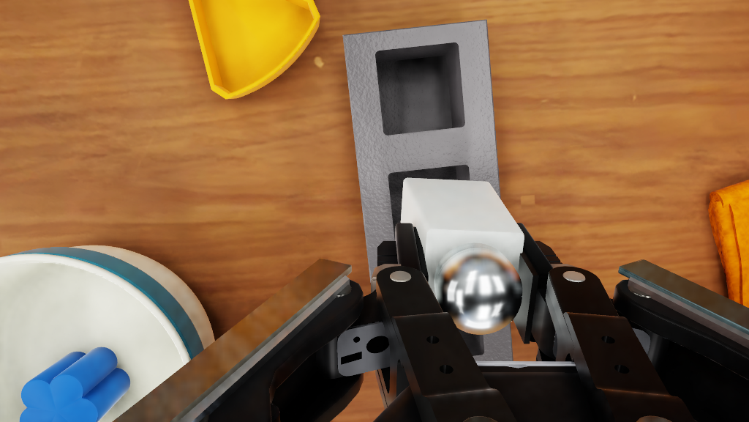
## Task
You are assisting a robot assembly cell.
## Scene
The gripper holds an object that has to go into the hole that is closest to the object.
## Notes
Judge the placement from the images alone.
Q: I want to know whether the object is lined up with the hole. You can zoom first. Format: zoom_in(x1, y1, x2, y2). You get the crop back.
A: zoom_in(270, 90, 530, 350)
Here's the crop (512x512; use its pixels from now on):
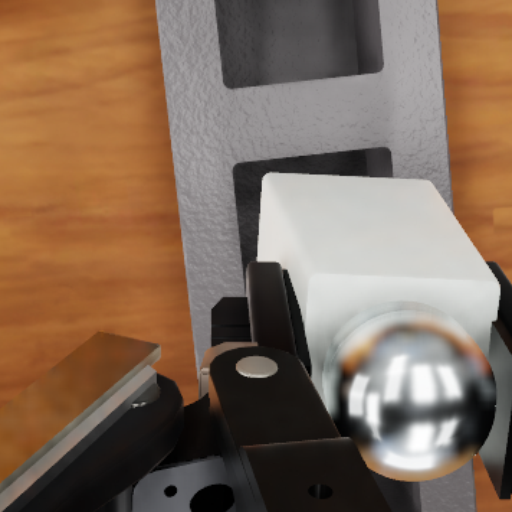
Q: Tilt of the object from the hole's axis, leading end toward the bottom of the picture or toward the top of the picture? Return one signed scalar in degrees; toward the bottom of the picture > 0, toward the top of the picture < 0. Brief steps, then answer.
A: Leading end at [340, 257]
50 mm back along its center line: [383, 342]
If it were straight, that would be at [389, 303]
The difference has a component of 39.7 px toward the bottom of the picture
At about 6.11 px/mm, that's 39.7 / 6.11 = 6.5 mm
Its back end leans asin(6.5 / 50) = 7° that way, so its leading end points toward the top of the picture
Final answer: -7
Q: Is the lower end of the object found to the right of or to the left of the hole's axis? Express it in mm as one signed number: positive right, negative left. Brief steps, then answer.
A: Leading end at [340, 257], hole at [318, 234]
Gap along the axis ≈ 17.6 mm
Pushed straight in, it lands at [328, 246]
Its miss has a component of 10.2 px right
Scale that way ≈ 4.4 px/mm
Offset = 10.2 / 4.4 = 2.3 mm
Final answer: +2.3
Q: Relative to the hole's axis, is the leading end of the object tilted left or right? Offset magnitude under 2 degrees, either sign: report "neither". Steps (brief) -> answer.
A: Leading end at [340, 257]
50 mm back along its center line: [383, 342]
If it were straight, that would be at [389, 303]
The difference has a component of 4.0 px left
At about 6.18 px/mm, that's 4.0 / 6.18 = 0.6 mm
Its back end leans asin(0.6 / 50) = 1° that way, so its leading end points right
Final answer: neither
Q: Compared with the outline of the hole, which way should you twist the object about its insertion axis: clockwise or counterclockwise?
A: Twist it counterclockwise.
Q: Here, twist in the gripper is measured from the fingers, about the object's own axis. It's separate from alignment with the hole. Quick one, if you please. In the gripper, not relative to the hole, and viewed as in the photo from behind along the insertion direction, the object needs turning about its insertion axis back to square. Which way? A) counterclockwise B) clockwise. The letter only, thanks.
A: A
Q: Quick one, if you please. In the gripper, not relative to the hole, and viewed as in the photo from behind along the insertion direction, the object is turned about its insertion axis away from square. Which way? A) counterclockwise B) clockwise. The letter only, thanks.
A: B
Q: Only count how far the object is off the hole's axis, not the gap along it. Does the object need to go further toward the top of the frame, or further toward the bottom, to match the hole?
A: Further toward the top
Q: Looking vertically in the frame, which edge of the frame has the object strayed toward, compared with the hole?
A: The bottom edge
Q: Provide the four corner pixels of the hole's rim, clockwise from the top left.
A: [231, 163], [390, 145], [404, 303], [248, 320]
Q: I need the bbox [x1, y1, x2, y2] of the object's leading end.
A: [251, 170, 433, 340]
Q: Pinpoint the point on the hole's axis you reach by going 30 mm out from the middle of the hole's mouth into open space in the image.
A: [339, 252]
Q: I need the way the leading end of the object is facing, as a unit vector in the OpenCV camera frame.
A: [-0.01, -0.26, 0.97]
